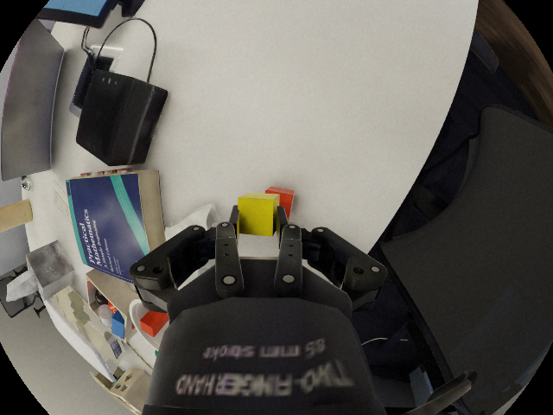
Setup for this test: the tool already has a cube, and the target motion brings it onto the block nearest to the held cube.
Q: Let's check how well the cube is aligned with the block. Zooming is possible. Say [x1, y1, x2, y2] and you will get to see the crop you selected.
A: [220, 150, 320, 250]
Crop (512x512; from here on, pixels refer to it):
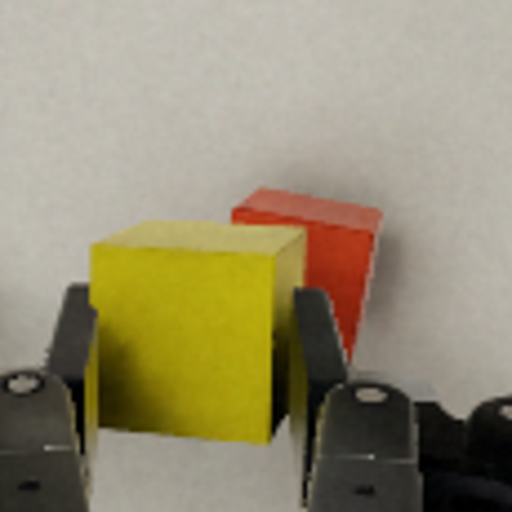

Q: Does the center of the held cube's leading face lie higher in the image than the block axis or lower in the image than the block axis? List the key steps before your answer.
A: Leading end at (222, 305), block at (290, 288)
Gap along the axis ≈ 30.4 mm
Pushed straight on, it lands at (255, 270)
Its miss has a component of 16.4 px toward the top of the picture
Scale that way ≈ 4.71 px/mm
Offset = 16.4 / 4.71 = 3.5 mm
Answer: higher

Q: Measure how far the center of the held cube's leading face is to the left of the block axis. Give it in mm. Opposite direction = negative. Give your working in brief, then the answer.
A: Leading end at (222, 305), block at (290, 288)
Gap along the axis ≈ 30.4 mm
Pushed straight on, it lands at (255, 270)
Its miss has a component of 35.1 px left
Scale that way ≈ 4.79 px/mm
Offset = 35.1 / 4.79 = 7.3 mm
Answer: +7.3

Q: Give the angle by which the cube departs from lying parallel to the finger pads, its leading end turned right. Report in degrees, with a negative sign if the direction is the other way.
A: +14

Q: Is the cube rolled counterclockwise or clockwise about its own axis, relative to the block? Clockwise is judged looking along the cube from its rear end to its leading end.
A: counterclockwise

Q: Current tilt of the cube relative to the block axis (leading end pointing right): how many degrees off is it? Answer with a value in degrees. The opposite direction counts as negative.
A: 0

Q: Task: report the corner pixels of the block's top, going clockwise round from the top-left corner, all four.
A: (231, 205), (374, 233), (348, 369), (210, 340)

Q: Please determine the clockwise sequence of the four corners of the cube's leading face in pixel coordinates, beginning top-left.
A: (145, 218), (306, 227), (300, 392), (144, 379)

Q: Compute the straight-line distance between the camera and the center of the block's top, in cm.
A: 22.4 cm

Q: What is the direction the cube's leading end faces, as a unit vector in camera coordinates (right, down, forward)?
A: [0.17, -0.20, 0.97]

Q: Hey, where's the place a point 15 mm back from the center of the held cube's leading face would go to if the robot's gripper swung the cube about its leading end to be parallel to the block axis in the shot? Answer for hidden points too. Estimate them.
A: (202, 327)
